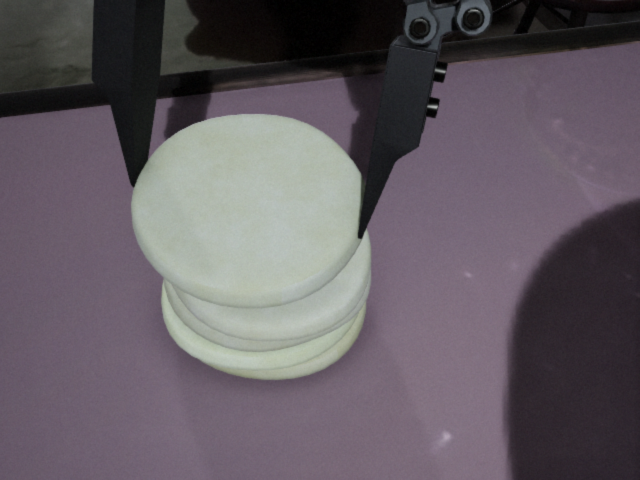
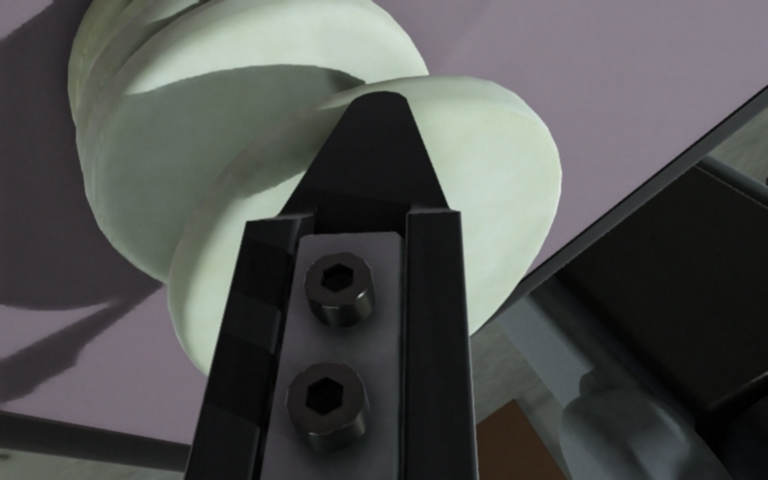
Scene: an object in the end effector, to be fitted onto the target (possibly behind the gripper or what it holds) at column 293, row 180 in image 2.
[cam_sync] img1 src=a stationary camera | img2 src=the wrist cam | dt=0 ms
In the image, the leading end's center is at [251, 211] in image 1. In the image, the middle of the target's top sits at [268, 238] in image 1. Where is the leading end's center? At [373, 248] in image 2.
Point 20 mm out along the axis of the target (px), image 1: [268, 199]
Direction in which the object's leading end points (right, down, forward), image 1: [-0.04, 0.62, 0.78]
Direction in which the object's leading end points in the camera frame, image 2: [-0.43, -0.66, 0.62]
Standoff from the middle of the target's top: 22.2 mm
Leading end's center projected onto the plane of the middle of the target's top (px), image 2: [332, 177]
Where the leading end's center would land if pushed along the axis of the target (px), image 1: [253, 254]
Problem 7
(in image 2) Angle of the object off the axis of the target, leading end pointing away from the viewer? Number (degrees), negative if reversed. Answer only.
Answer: 0
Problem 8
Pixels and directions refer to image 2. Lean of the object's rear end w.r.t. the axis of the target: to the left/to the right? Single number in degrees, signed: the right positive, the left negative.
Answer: 1
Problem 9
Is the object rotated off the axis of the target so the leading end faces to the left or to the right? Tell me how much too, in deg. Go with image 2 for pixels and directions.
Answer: 1° left
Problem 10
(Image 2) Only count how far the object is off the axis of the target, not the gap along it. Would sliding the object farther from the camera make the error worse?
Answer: Yes
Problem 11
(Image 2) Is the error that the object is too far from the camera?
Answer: Yes
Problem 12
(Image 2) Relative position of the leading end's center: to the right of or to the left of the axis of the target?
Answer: Right
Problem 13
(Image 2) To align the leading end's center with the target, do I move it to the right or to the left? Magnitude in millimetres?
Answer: 7.4 mm left
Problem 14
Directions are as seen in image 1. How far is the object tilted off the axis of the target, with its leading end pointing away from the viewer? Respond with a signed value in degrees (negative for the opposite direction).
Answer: 1
